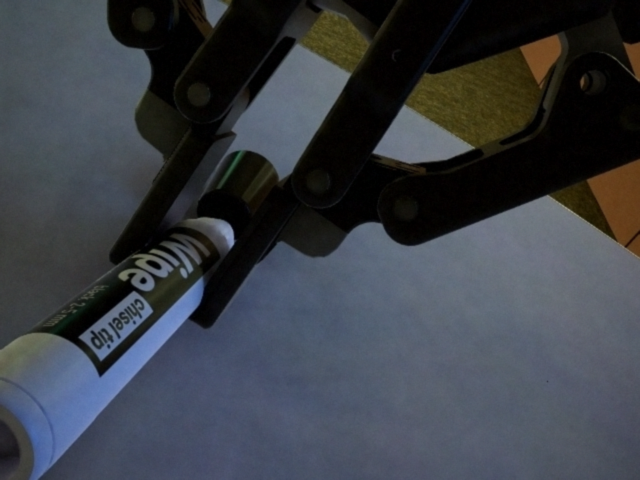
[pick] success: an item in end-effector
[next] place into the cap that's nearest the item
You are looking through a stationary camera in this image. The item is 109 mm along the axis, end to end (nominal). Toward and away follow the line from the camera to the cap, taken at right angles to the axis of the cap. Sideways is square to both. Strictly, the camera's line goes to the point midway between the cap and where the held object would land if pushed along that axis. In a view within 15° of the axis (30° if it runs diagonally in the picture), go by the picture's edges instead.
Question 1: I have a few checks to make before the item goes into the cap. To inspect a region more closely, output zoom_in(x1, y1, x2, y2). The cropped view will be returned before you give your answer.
zoom_in(30, 140, 290, 400)
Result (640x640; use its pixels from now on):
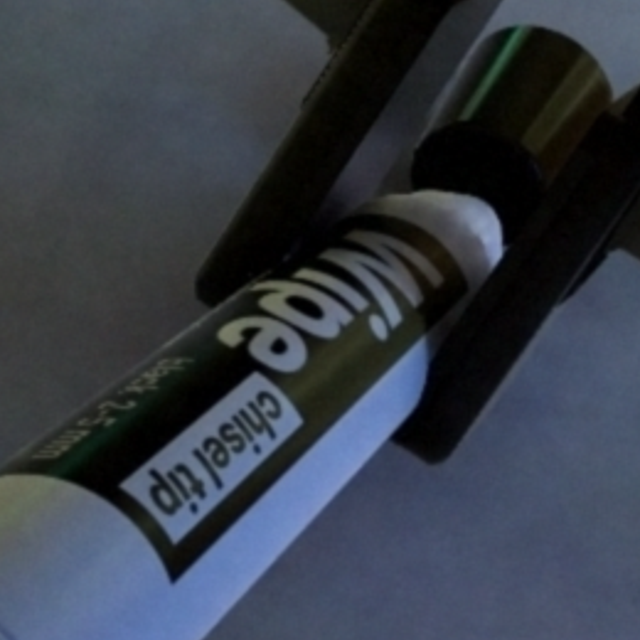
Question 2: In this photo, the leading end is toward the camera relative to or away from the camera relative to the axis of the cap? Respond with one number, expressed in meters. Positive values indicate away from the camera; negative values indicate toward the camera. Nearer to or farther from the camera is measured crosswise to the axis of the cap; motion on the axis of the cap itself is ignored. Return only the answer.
0.000
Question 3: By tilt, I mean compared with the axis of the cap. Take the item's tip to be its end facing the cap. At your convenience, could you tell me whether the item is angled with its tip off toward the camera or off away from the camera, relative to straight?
Away
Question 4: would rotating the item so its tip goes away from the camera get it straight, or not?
no
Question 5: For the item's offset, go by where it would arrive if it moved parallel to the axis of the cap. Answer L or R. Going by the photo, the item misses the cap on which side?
R
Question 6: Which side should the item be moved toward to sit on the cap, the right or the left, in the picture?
left
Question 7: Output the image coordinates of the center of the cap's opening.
(476, 187)
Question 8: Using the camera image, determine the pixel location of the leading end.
(466, 230)
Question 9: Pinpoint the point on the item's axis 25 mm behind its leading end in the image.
(386, 300)
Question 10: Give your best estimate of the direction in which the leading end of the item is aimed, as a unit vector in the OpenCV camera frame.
[0.19, -0.29, 0.94]
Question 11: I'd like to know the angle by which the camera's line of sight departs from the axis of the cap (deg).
37.0 degrees
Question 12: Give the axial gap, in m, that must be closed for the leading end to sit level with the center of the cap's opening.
0.008 m
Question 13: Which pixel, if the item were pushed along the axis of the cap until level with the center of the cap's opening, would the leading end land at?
(489, 195)
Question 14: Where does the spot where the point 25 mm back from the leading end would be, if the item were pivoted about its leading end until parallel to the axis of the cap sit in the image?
(379, 358)
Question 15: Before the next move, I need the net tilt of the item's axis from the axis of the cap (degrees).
15.4 degrees
